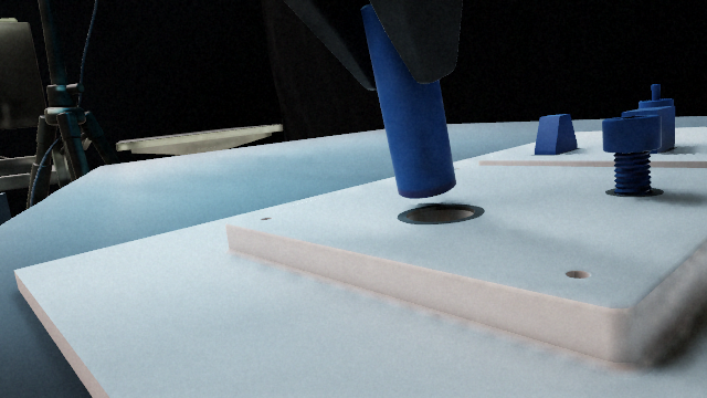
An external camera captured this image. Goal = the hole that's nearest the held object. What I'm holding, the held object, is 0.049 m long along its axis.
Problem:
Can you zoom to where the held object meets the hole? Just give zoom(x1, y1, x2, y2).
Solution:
zoom(270, 30, 540, 300)
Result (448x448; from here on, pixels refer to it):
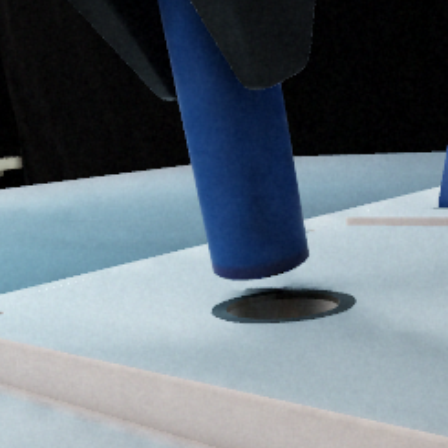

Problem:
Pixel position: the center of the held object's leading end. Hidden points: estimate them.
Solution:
[261, 264]

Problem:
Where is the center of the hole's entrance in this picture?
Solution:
[282, 305]

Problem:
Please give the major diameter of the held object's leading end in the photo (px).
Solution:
97

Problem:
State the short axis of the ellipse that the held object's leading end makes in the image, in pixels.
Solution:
29

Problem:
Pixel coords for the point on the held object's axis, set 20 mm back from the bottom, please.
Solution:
[239, 145]

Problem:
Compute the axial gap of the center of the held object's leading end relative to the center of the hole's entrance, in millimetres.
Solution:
4.6

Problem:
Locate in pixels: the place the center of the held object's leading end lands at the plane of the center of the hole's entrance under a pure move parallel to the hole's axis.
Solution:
[263, 291]

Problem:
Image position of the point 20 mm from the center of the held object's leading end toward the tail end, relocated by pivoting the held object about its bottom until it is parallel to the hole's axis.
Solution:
[250, 142]

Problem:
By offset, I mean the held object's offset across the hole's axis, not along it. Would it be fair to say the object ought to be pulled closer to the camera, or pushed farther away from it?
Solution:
pulled

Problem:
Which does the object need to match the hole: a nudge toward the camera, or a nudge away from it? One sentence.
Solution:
It needs a nudge toward the camera.

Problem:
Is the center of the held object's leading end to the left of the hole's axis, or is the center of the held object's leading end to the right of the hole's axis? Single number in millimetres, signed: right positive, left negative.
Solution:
-2.8

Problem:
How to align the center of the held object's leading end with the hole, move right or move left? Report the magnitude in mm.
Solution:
2.8 mm right

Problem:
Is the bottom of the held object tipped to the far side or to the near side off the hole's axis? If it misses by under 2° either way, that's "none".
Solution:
far side

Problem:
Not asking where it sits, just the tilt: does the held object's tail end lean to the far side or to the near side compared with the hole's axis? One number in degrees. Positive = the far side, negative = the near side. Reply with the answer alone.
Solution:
-7

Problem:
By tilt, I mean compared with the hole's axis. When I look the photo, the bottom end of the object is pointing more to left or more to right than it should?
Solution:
right

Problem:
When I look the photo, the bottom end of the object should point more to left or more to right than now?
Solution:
left

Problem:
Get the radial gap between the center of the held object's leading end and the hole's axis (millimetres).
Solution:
11.7

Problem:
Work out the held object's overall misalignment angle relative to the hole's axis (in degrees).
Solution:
9
